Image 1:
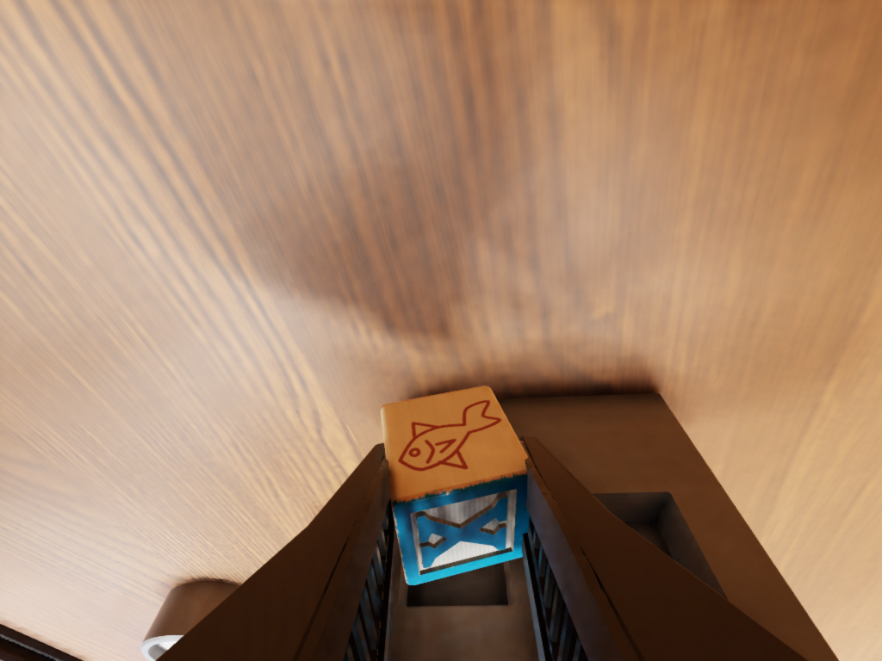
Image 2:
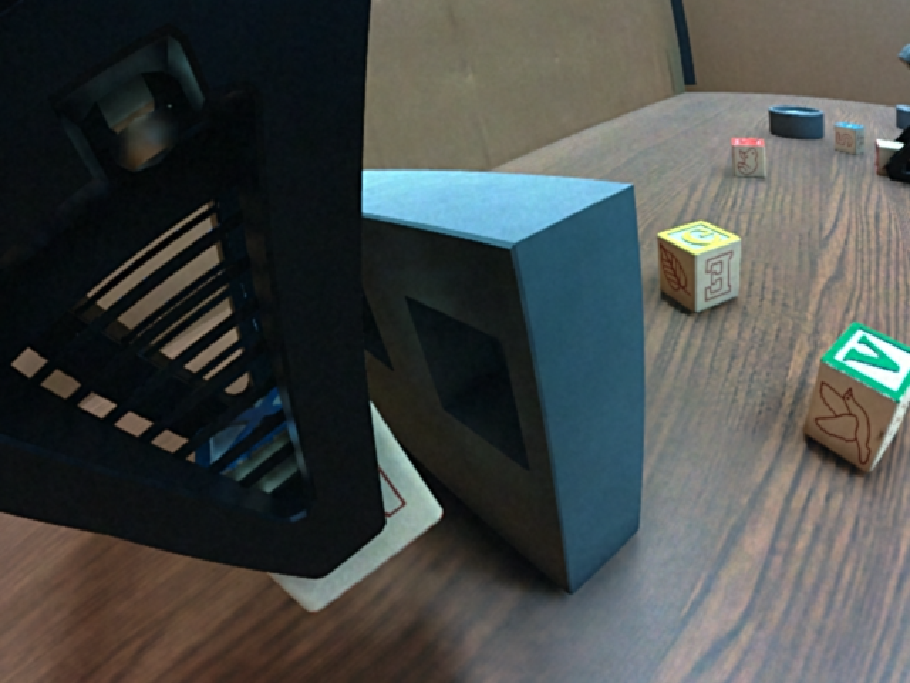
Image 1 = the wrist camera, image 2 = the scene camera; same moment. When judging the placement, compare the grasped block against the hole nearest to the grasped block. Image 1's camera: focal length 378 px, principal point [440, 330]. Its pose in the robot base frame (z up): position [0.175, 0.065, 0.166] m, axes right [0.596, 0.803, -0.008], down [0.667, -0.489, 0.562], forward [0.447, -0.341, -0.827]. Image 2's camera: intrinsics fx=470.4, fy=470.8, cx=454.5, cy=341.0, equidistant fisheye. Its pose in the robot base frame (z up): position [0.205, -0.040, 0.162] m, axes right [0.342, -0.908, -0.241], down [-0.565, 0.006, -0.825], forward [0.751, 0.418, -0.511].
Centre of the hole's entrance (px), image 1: [454, 545]
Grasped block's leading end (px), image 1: [454, 515]
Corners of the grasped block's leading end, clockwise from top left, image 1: [393, 481], [489, 460], [530, 556], [407, 589]
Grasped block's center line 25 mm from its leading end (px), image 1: [450, 448]
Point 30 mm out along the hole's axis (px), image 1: [450, 486]
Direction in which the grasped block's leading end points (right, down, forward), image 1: [0.06, 0.87, 0.49]
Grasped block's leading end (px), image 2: [374, 426]
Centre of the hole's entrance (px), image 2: [465, 382]
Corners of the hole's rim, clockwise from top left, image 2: [403, 294], [501, 340], [530, 473], [442, 408]
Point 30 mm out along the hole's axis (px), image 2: [336, 465]
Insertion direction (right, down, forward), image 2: [0.79, -0.48, 0.40]
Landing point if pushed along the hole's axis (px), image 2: [460, 371]
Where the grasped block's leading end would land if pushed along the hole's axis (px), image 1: [457, 552]
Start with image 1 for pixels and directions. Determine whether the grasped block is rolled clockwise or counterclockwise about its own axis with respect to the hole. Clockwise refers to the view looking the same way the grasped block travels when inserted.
Counterclockwise
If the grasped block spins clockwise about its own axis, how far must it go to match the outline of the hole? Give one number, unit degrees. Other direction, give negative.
13.0
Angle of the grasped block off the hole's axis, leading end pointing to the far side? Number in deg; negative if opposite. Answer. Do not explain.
-4.9
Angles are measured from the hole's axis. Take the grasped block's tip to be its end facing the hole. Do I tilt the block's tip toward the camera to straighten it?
No.
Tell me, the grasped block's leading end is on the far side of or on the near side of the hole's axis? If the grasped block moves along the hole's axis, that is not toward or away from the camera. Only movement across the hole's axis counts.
Near side
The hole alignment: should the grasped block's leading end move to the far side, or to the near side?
Far side
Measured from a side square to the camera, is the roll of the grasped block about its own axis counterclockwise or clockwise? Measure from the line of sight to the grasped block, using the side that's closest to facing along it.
Counterclockwise
